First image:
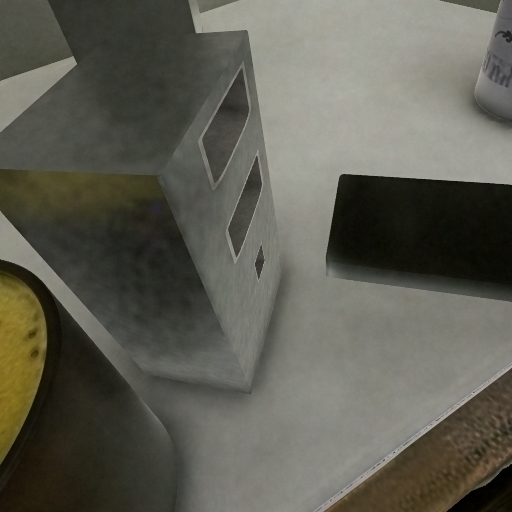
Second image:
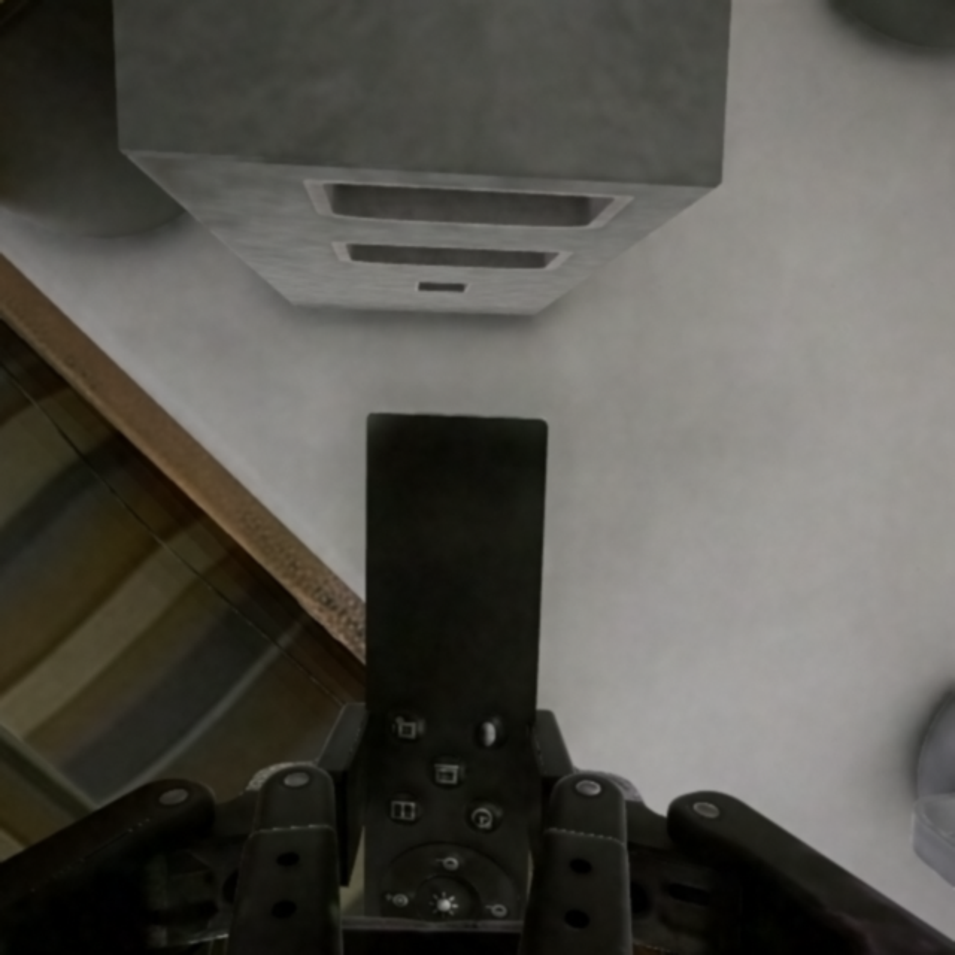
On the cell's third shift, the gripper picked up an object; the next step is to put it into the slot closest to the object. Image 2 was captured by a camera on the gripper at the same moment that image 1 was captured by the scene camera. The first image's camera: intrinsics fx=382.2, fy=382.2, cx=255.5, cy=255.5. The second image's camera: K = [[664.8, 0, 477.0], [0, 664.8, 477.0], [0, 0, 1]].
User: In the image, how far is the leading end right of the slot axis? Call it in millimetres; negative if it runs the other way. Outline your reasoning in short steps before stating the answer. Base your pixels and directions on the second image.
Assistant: Leading end at (460, 414), slot at (451, 257)
Gap along the axis ≈ 31.3 mm
Pushed straight in, it lands at (462, 268)
Its miss has a component of 10.9 px right
Scale that way ≈ 4.81 px/mm
Offset = 10.9 / 4.81 = 2.3 mm
Answer: 2.3
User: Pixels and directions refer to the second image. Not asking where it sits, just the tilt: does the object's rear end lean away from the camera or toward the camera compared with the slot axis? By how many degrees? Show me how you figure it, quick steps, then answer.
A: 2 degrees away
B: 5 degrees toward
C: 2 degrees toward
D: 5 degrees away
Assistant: If it were straight, the object would be seen about 91° from end-on
It's seen about 93° from end-on
Its rear end leans 93 - 91 = 2° away from the camera, so its leading end points toward the camera
Answer: A
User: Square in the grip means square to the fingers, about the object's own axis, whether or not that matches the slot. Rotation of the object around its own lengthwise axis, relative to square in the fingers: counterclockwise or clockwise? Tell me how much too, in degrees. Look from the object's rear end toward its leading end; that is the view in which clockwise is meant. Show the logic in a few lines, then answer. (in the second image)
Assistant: Across its leading end, its midline runs from (374, 411) to (548, 417)
Square in the fingers, that would run from (372, 411) to (547, 417)
So it's rolled about 6° counterclockwise
Answer: 6 degrees counterclockwise
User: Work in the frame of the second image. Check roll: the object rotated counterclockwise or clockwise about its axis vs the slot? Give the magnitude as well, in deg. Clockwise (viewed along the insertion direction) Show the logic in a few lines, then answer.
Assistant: Across its leading end, its midline runs from (374, 411) to (548, 417)
Matched to the slot, that would run from (371, 412) to (546, 416)
So it's rolled about 11° counterclockwise
Answer: 11 degrees counterclockwise
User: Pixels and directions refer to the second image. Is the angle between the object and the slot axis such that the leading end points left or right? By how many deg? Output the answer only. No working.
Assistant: 1 degree right
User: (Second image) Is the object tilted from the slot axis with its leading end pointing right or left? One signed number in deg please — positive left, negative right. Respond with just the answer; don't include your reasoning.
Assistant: -1
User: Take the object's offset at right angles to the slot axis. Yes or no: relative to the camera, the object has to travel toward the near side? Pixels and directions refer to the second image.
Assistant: Yes
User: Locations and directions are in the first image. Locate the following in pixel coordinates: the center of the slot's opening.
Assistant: (247, 205)
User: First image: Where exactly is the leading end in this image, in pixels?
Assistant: (332, 225)
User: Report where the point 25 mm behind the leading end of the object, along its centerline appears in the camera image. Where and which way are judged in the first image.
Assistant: (401, 232)
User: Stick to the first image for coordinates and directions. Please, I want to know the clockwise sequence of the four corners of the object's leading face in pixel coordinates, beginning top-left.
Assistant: (339, 172), (338, 196), (324, 279), (324, 260)
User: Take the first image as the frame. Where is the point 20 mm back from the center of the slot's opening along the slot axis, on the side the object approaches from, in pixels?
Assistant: (300, 208)
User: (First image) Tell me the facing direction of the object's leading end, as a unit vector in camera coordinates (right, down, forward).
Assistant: [-0.96, -0.13, 0.24]
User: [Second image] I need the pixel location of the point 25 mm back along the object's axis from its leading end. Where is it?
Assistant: (457, 525)
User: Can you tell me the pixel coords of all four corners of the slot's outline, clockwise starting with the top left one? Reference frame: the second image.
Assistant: (344, 243), (560, 252), (542, 270), (351, 262)
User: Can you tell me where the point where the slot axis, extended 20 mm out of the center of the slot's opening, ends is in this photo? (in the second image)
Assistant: (450, 359)
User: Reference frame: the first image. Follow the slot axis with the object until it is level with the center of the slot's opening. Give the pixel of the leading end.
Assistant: (253, 219)
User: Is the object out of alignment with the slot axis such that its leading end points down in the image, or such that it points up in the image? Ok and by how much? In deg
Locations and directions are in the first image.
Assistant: 2 degrees up
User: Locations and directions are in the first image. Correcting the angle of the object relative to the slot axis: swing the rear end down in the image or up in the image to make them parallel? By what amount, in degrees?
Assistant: 2 degrees up
